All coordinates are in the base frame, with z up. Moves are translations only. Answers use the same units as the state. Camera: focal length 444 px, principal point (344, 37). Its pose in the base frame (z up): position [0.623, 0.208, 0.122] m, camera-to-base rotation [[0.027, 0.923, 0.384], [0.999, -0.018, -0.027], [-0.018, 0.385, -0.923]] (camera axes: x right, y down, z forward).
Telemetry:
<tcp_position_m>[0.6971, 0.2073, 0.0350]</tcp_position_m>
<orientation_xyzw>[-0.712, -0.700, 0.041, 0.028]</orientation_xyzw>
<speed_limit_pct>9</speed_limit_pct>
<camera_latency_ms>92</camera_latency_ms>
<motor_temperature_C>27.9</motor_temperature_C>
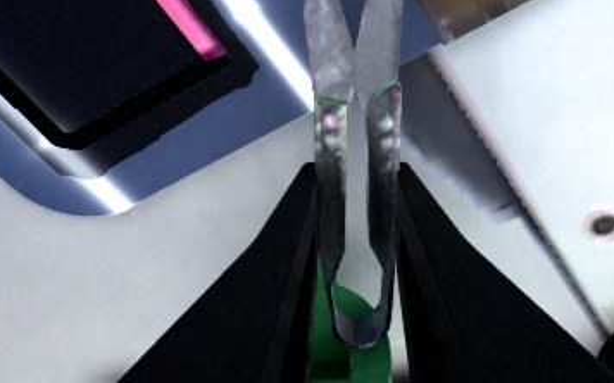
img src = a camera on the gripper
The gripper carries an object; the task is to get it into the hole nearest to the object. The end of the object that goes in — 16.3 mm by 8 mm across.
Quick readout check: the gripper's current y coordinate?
0.2073 m
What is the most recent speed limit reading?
9%
